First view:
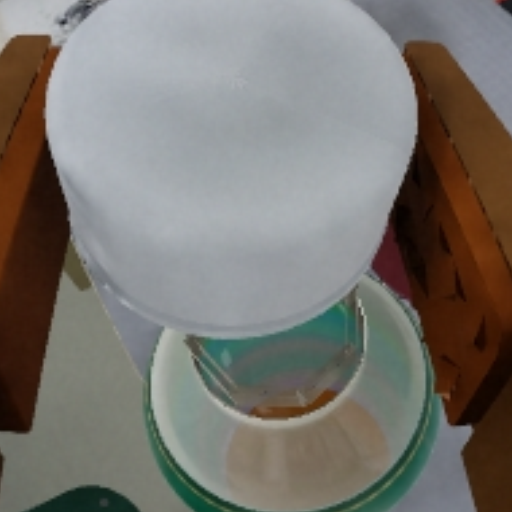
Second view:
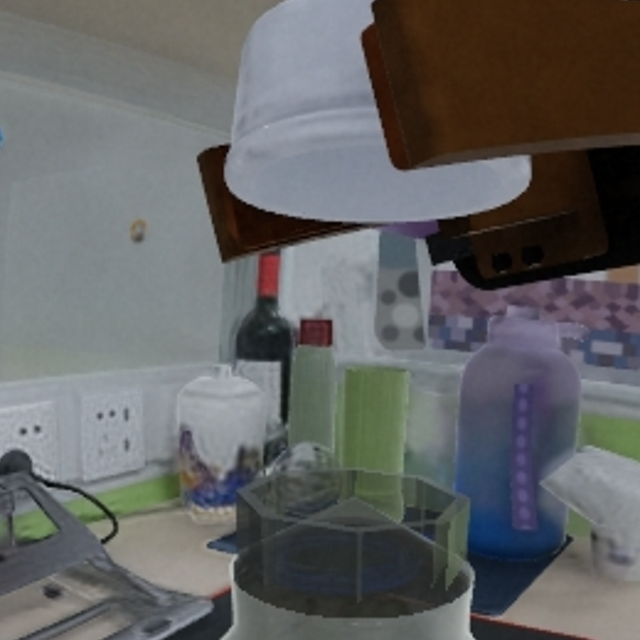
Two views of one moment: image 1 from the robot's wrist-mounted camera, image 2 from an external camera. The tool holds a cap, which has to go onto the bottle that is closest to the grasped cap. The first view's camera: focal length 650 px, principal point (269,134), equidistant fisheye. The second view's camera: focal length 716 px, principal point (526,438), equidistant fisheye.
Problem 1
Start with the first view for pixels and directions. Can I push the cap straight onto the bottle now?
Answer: Not yet. Tilt the cap's tail end 8° left and 2° farther from the camera, pivoting on its bottom. Move the cap 1.5 mm right and 0.9 mm closer to the camera. Then push it straight on.
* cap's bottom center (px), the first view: (228,188)
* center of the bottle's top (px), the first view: (271,312)
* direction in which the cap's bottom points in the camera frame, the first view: [-0.07, 0.59, 0.80]
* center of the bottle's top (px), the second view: (354,494)
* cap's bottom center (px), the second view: (377,188)
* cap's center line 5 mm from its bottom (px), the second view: (378,141)
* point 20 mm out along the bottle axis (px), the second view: (364,303)
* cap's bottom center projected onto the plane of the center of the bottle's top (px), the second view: (357,498)
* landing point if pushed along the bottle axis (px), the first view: (258,309)
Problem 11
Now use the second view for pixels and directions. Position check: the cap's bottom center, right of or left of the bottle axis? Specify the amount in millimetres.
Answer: 0.3 mm right
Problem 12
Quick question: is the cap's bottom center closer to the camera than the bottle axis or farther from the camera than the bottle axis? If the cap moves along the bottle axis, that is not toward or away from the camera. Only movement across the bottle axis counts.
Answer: closer
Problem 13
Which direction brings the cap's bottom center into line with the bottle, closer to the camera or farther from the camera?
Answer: farther
